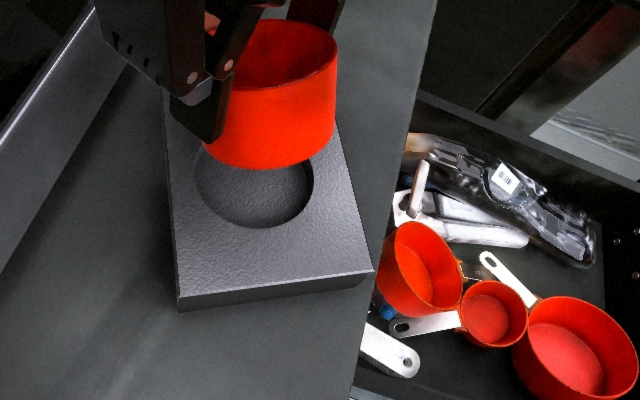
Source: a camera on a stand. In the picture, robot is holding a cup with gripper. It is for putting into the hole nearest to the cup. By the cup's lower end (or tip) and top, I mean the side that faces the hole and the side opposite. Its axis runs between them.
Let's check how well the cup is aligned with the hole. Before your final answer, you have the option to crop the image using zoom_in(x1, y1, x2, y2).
zoom_in(130, 0, 390, 260)
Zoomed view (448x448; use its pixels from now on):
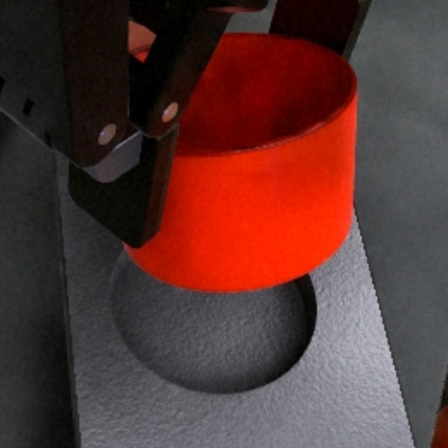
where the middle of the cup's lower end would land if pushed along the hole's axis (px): [217, 295]
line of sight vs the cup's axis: 57°
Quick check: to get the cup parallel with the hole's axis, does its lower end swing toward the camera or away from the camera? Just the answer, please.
away
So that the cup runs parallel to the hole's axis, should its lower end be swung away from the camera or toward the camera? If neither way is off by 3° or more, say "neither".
away
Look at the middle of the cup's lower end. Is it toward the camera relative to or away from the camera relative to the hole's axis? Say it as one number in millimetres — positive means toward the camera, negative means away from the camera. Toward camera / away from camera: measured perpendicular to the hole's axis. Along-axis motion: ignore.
-0.6
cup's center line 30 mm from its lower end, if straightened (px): [260, 155]
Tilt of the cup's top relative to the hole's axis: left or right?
left
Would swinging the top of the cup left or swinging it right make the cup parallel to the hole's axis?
right
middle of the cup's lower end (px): [238, 226]
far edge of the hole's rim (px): [241, 216]
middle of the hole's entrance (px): [216, 297]
